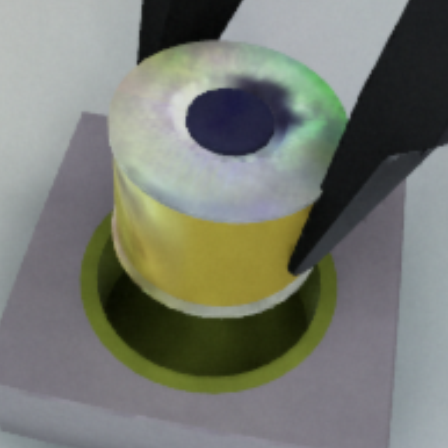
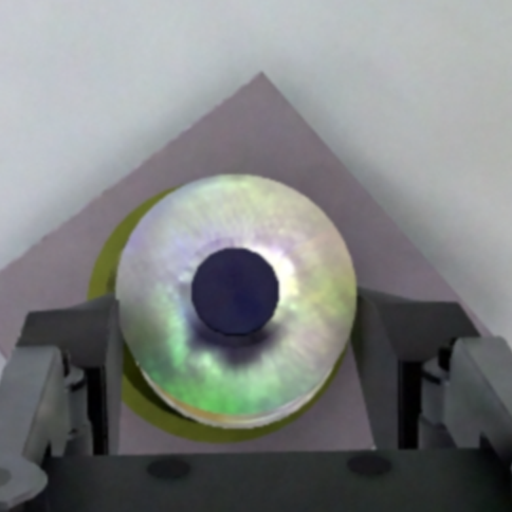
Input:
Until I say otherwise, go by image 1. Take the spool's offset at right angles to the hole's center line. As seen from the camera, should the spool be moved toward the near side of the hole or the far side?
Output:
near
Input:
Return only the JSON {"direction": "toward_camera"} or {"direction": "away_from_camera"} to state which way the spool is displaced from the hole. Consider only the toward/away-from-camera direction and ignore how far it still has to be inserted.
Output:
{"direction": "away_from_camera"}
